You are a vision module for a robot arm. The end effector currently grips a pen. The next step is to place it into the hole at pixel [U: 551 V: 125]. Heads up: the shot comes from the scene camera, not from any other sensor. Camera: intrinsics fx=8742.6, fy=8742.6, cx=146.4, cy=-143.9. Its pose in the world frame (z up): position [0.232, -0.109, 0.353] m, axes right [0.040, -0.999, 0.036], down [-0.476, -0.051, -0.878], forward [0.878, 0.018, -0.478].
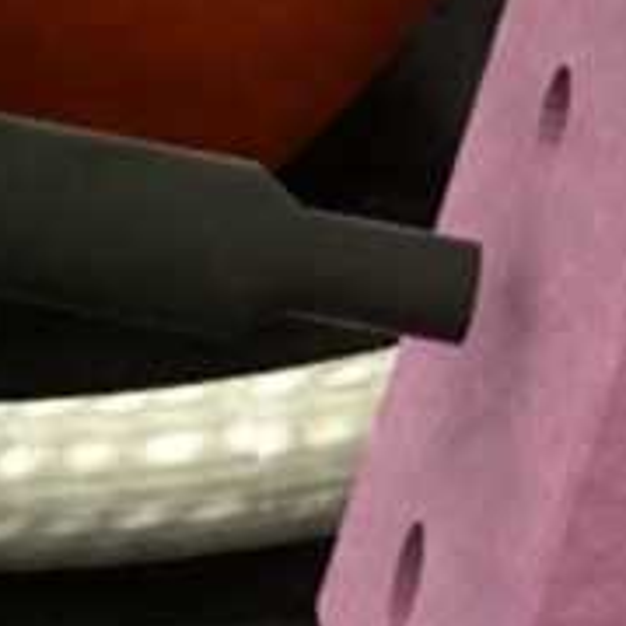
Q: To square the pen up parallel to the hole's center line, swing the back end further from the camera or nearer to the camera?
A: Nearer
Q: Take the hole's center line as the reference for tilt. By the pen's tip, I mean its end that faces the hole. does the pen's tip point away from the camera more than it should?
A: no
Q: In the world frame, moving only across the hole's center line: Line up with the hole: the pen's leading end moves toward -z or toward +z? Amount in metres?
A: +z, 0.0082 m
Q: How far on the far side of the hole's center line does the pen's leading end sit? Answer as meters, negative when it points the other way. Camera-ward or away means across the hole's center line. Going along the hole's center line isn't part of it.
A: -0.0010
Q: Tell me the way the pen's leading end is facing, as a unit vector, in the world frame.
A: [0.04, -0.98, -0.18]
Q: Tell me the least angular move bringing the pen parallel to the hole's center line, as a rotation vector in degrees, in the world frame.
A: [4, 0, 2]
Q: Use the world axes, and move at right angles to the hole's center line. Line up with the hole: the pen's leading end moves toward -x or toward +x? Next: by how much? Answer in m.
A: +x, 0.0060 m
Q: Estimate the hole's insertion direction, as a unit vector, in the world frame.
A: [0.08, -0.97, -0.24]
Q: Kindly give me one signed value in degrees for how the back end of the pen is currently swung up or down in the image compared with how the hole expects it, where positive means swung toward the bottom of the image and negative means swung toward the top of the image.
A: +2°
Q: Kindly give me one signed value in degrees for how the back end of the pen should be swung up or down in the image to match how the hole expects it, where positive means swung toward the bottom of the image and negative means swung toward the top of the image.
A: -2°
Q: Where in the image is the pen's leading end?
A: [469, 294]
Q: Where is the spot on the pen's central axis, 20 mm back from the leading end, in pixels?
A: [121, 228]
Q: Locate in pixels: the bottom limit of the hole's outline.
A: [537, 186]
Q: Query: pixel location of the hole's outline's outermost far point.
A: [538, 122]
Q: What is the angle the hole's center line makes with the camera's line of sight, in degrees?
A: 77°
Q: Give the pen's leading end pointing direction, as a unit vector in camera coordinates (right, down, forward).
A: [0.98, 0.19, 0.11]
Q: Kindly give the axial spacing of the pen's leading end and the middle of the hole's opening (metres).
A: 0.0027 m
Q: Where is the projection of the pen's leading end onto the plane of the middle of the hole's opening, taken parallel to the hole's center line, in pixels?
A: [515, 304]
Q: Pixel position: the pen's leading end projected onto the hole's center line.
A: [505, 114]
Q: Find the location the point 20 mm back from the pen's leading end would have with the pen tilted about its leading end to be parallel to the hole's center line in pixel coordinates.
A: [126, 216]
